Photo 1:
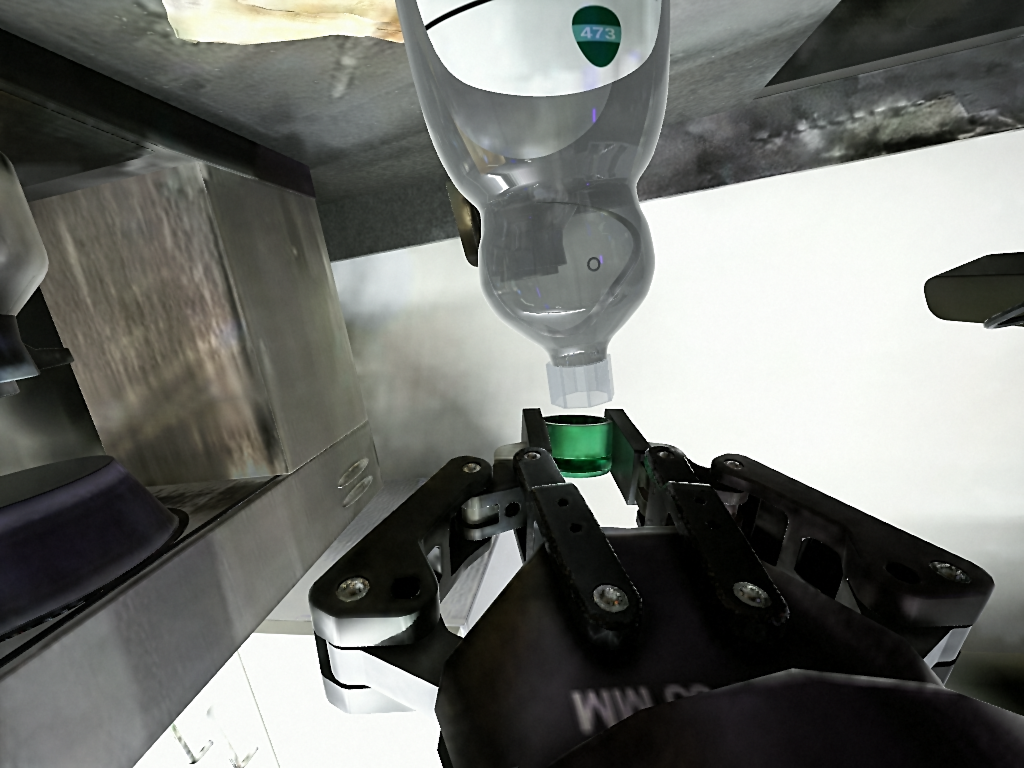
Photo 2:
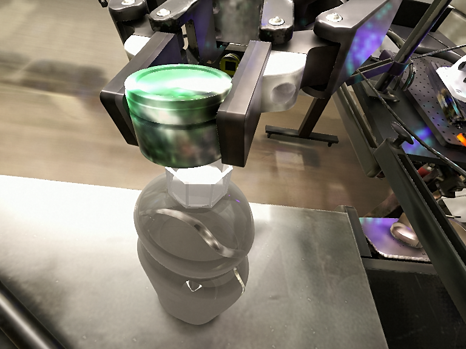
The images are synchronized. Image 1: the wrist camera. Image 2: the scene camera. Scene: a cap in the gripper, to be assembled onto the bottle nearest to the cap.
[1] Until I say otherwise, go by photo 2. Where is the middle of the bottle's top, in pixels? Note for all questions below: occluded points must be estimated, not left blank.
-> (199, 157)

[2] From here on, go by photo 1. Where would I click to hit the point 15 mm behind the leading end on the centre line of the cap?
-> (574, 456)

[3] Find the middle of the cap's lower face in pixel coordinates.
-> (574, 419)

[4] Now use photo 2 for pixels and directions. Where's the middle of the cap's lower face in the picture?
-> (187, 140)

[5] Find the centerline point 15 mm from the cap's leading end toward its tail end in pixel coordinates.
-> (183, 96)

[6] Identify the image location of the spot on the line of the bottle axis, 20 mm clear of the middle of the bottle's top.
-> (202, 112)

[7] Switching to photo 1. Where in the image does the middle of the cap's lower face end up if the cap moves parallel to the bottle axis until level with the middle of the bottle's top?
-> (571, 400)

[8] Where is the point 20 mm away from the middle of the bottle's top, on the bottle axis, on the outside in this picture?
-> (588, 446)

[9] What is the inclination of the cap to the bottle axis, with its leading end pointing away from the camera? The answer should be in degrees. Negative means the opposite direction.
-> 11

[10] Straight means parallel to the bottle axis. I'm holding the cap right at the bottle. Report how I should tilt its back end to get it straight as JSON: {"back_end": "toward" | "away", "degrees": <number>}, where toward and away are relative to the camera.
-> {"back_end": "away", "degrees": 11}

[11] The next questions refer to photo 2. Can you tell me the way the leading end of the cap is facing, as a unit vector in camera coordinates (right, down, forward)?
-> [-0.05, 0.76, 0.65]

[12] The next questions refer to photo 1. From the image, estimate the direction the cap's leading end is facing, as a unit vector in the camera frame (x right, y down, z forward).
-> [-0.01, -1.00, -0.05]

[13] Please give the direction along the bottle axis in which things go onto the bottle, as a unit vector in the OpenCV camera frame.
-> [-0.15, -0.96, -0.22]

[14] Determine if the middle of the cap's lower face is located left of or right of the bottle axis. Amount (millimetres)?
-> Left, 4.3 mm

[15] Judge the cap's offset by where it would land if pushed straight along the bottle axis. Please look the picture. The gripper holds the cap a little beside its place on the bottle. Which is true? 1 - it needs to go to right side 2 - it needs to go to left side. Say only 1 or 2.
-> 1

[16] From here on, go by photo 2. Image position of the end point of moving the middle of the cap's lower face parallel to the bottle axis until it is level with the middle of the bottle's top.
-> (187, 156)

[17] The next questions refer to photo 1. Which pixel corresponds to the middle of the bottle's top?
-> (582, 399)

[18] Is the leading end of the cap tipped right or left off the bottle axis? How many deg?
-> Right, 7°

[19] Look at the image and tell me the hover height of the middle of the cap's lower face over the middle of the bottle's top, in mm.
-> 8.1 mm

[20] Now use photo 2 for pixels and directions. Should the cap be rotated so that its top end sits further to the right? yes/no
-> yes

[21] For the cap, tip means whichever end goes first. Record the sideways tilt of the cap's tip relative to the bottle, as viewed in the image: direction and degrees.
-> Right, 5°

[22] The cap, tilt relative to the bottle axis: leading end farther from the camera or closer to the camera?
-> Closer

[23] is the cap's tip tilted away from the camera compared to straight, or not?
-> no
